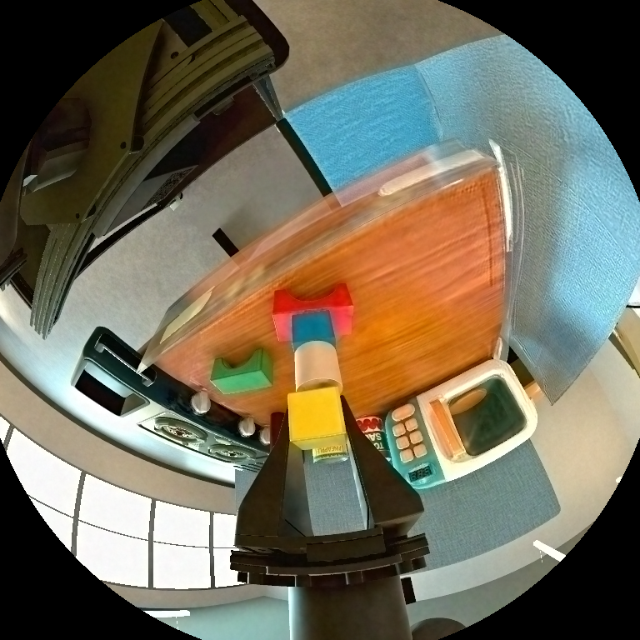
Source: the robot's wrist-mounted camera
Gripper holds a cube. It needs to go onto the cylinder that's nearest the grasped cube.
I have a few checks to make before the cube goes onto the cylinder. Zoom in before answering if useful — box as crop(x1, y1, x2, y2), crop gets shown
crop(290, 350, 390, 450)
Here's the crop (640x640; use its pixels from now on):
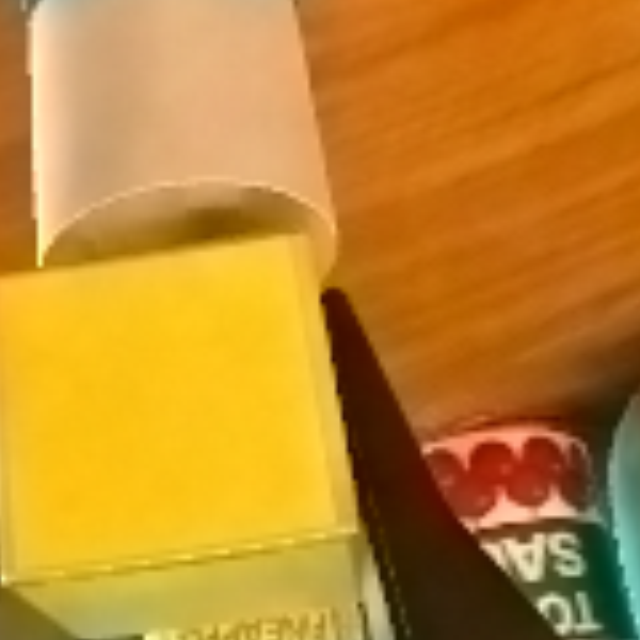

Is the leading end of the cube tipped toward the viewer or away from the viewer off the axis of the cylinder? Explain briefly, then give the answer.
Leading end at (169, 311)
20 mm back along its center line: (194, 510)
If it were straight, that would be at (189, 503)
The difference has a component of 9.6 px away from the viewer
At about 4.04 px/mm, that's 9.6 / 4.04 = 2.4 mm
Its rear end leans asin(2.4 / 20) = 7° that way, so its leading end points toward the viewer
Answer: toward

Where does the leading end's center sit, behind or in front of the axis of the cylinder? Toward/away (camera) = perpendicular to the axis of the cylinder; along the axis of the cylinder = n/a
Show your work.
Leading end at (169, 311), cylinder at (189, 267)
Gap along the axis ≈ 3.1 mm
Pushed straight on, it lands at (166, 283)
Its miss has a component of 13.6 px away from the viewer
Scale that way ≈ 5.25 px/mm
Offset = 13.6 / 5.25 = 2.6 mm
Answer: behind

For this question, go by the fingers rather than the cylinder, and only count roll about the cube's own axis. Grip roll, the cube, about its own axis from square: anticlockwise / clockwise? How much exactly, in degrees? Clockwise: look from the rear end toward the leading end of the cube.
anticlockwise, 1°

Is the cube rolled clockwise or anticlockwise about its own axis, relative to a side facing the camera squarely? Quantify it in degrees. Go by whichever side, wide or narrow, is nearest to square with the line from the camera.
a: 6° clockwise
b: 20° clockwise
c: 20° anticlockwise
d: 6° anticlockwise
d

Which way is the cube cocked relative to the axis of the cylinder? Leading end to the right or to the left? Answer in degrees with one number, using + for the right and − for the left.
-1
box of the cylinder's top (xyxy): [39, 183, 339, 338]
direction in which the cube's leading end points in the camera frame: [-0.12, -0.74, 0.66]
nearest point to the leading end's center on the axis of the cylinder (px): (193, 295)
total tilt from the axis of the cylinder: 7°
